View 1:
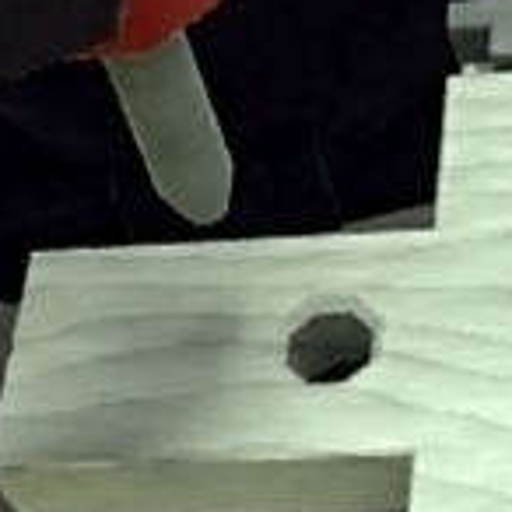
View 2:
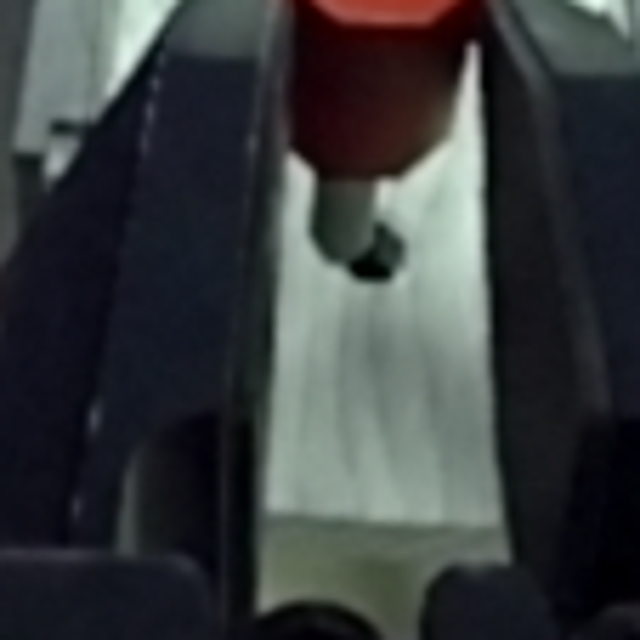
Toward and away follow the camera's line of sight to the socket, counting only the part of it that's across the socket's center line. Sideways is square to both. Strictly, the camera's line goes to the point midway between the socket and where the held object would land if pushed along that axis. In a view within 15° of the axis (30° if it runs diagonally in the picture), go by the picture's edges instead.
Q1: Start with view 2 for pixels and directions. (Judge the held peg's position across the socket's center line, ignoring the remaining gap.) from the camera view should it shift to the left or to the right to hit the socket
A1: to the right

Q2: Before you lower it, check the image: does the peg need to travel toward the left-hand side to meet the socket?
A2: No

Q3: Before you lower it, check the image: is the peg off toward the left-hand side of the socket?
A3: Yes

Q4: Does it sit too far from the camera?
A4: No.

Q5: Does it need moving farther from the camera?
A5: Yes.

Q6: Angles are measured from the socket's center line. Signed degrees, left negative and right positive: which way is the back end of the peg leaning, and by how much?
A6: -4°

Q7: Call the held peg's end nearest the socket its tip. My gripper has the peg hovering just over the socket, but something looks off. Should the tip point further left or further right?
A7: Further left.

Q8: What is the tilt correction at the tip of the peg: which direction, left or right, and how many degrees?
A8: Left, 4°
